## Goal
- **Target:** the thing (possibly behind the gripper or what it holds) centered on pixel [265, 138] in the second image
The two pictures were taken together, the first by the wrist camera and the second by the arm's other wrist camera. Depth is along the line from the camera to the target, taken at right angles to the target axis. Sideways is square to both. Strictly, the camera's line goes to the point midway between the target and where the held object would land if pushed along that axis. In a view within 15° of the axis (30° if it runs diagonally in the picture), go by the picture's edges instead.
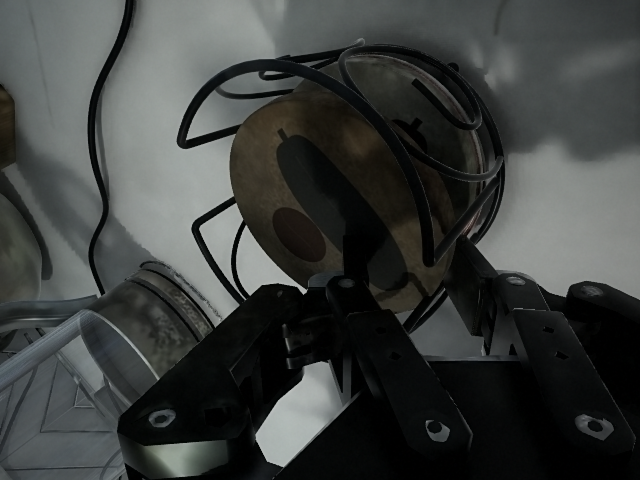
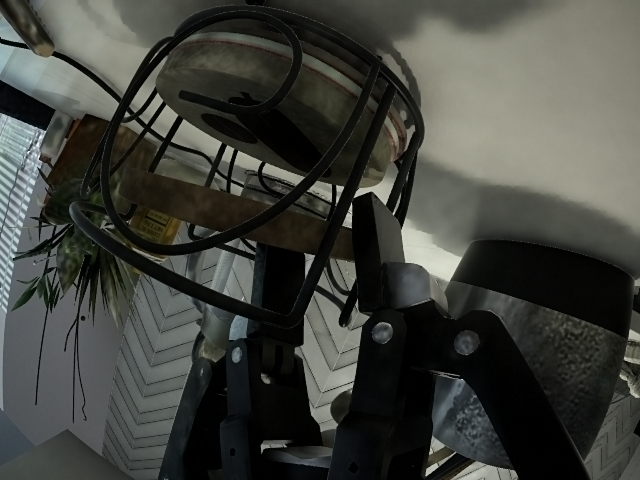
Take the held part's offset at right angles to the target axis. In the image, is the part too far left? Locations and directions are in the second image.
No
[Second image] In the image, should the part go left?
Yes
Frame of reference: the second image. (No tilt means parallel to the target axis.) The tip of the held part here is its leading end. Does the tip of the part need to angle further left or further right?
Further right
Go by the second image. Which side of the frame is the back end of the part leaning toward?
Right
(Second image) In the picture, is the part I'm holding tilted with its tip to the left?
Yes
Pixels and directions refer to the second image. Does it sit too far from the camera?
No.
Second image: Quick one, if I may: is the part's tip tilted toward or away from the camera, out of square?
Toward
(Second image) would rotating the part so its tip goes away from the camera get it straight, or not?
yes
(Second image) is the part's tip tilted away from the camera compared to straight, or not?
no
